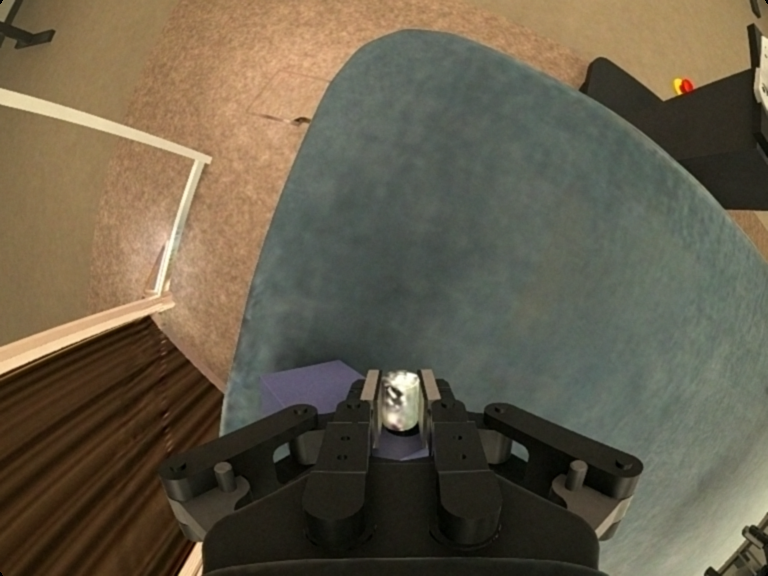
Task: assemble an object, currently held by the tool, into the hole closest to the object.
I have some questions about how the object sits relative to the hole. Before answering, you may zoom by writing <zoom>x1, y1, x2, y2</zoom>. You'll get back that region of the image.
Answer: <zoom>340, 350, 460, 470</zoom>
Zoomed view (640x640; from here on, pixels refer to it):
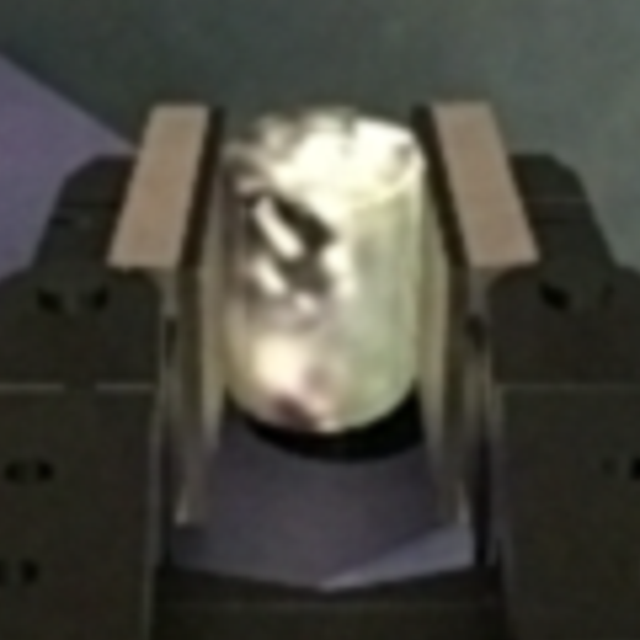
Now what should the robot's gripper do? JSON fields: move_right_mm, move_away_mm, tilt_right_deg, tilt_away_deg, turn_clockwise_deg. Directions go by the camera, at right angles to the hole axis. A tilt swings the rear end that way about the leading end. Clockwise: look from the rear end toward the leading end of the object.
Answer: {"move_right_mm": 2.1, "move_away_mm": 0.9, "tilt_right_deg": 4, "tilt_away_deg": 5, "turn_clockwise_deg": 0}
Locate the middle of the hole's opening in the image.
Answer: [340, 403]
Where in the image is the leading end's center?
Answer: [320, 372]
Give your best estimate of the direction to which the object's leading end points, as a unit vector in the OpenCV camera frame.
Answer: [0.01, 0.96, 0.27]
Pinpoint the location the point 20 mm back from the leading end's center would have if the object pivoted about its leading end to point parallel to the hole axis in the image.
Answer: [339, 174]
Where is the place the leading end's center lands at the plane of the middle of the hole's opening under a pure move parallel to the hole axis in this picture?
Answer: [316, 407]
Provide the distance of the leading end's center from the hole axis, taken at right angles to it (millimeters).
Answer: 2.3 mm
